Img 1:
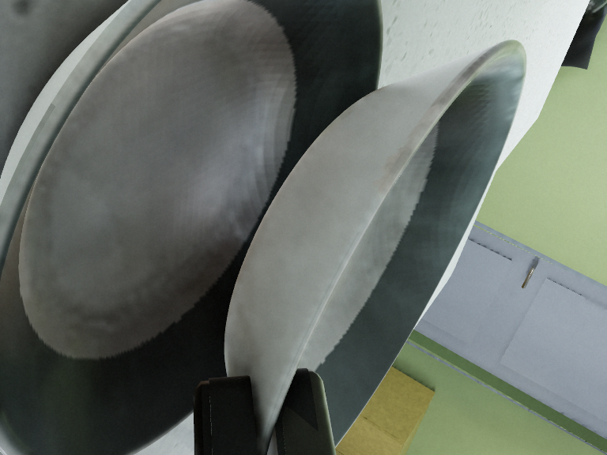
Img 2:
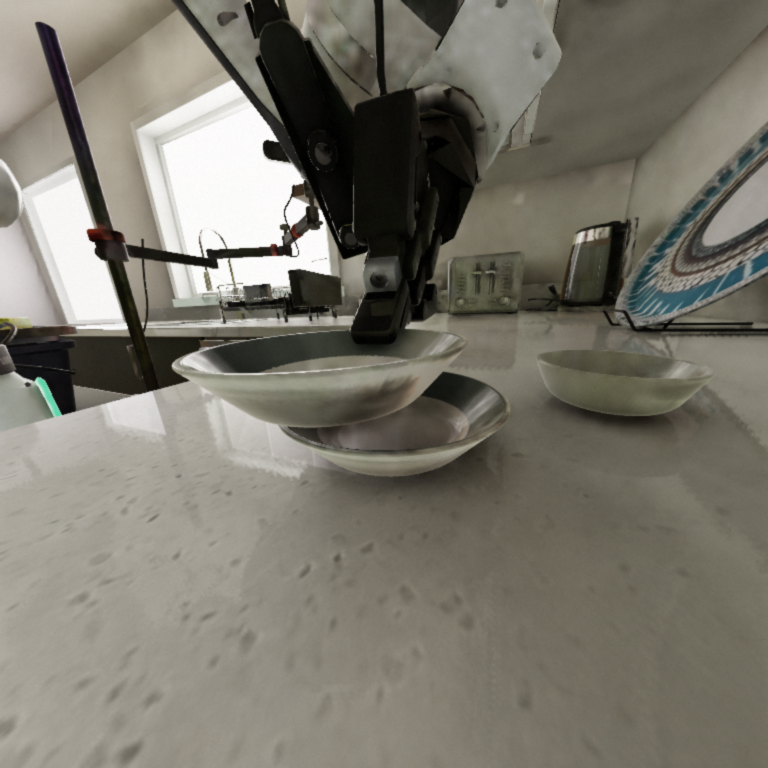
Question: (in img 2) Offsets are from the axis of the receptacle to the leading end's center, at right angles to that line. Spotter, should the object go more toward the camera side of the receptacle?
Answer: No
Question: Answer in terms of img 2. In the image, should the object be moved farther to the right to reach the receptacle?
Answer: Yes
